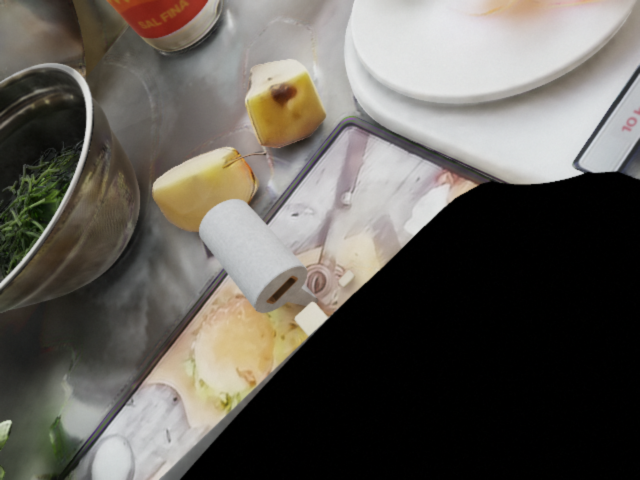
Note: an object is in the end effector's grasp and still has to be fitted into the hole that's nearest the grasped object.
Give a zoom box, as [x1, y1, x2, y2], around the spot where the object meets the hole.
[230, 250, 330, 350]
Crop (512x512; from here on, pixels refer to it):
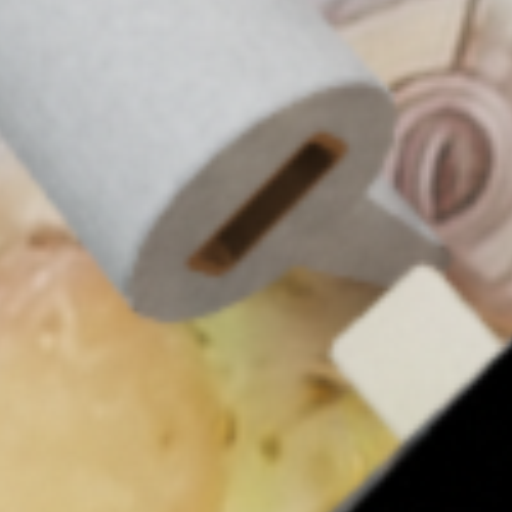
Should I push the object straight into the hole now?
Not yet. Shift the object 1.6 mm to the left. Then slide it straight in.
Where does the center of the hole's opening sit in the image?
(269, 205)
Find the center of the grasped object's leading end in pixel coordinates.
(378, 306)
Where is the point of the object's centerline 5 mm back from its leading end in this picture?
(414, 349)
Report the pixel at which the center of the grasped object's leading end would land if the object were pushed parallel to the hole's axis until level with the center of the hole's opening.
(283, 193)
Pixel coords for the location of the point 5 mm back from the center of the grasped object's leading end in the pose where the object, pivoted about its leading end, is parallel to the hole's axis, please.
(414, 348)
